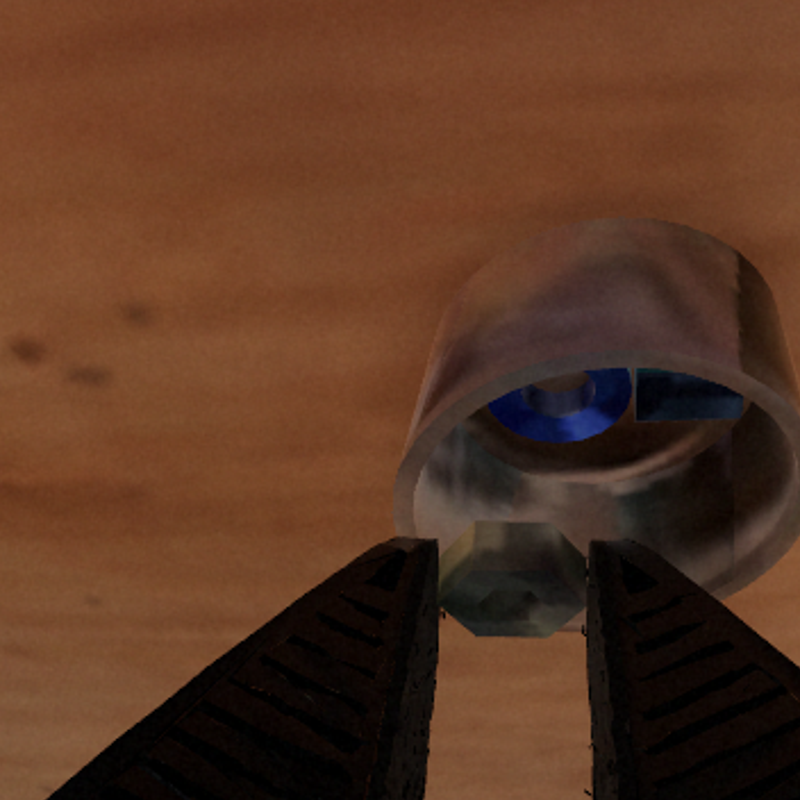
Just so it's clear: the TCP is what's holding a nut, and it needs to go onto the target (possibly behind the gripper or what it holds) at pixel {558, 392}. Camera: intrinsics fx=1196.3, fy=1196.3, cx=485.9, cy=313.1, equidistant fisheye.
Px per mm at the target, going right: 9.3
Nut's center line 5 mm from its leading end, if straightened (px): (513, 602)
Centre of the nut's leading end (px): (513, 557)
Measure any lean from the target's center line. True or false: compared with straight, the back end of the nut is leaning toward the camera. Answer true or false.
false
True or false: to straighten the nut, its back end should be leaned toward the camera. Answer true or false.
true
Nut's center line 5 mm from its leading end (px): (511, 605)
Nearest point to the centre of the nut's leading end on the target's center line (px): (565, 591)
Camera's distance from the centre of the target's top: 12.9 cm
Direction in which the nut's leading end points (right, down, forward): [0.04, -0.71, 0.71]
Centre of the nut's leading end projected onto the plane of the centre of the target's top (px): (513, 356)
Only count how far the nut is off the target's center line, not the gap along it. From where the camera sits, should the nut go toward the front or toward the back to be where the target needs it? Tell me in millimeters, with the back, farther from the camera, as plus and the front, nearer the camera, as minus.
+5.2 mm
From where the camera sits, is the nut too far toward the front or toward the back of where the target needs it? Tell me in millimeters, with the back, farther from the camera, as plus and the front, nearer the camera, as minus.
-5.2 mm
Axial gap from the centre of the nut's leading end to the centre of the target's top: 26.7 mm
